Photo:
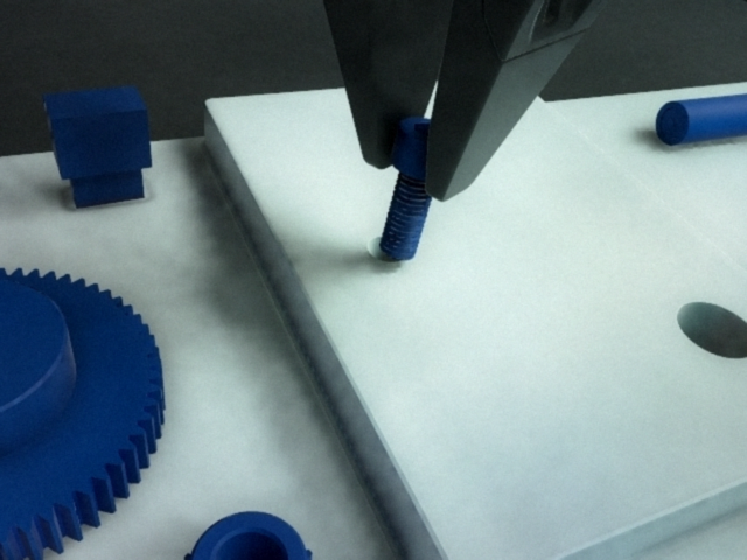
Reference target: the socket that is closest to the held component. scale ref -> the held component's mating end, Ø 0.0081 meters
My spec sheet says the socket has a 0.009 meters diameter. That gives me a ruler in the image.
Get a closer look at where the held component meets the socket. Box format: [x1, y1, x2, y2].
[310, 80, 560, 330]
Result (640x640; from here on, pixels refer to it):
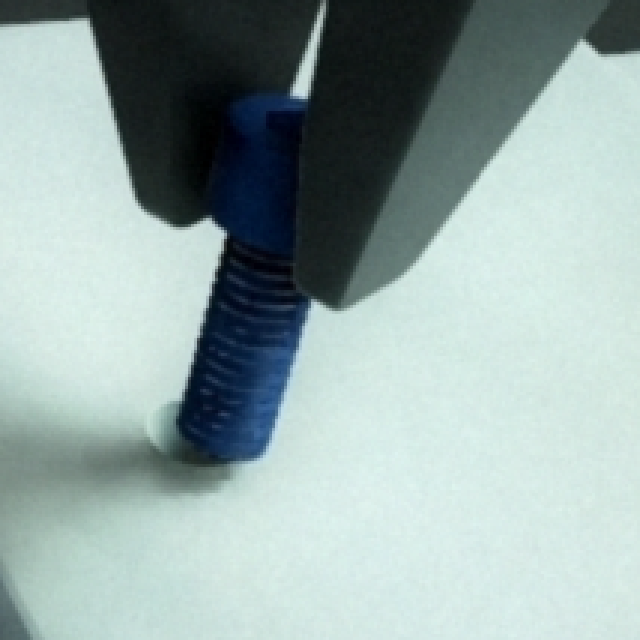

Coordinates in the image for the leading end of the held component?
(221, 436)

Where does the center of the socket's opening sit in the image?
(198, 430)

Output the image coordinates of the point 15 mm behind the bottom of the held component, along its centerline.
(265, 281)

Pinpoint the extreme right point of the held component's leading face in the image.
(269, 448)

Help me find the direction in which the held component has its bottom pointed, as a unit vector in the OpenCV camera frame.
[-0.21, 0.80, 0.56]

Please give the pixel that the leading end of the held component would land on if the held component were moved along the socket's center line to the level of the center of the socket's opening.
(216, 462)

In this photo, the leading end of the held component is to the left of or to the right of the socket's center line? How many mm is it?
2.0 mm right

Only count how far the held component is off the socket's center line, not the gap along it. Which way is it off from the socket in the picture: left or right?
Right

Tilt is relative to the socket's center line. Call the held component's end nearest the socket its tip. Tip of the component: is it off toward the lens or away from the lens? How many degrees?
Toward the lens, 7°

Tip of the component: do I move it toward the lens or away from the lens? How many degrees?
Away from the lens, 7°

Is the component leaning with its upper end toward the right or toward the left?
Its upper end is leaning toward the right.

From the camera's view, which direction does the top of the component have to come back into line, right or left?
Left

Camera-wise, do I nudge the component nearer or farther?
farther

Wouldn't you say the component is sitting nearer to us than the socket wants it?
Yes
